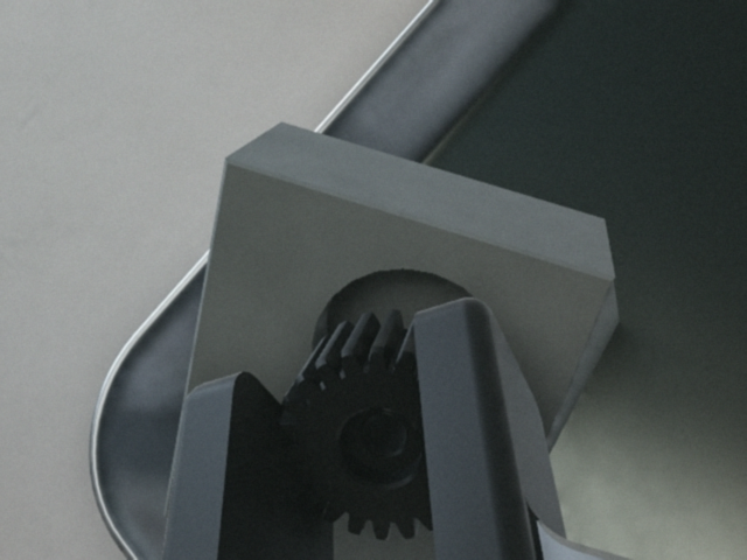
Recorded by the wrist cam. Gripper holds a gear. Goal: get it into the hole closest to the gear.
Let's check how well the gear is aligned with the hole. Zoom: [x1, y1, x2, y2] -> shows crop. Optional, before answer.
[230, 210, 580, 560]
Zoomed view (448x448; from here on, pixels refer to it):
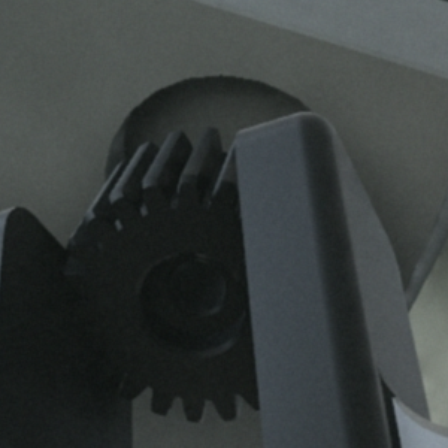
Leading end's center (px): (213, 241)
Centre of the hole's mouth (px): (227, 193)
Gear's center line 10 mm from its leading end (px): (194, 295)
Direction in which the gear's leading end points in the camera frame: [0.18, -0.29, 0.94]
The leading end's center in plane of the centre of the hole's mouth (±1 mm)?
No
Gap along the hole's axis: 6.1 mm
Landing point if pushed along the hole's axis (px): (225, 208)
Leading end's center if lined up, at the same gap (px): (215, 225)
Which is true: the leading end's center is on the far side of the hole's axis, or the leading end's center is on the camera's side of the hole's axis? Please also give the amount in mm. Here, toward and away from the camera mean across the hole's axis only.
Far side, 1.6 mm
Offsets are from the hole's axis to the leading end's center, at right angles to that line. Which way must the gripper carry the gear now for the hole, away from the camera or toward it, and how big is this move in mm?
Toward the camera, 1.6 mm.
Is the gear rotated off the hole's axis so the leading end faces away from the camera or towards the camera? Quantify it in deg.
Away, 5°
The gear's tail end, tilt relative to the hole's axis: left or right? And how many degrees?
0°
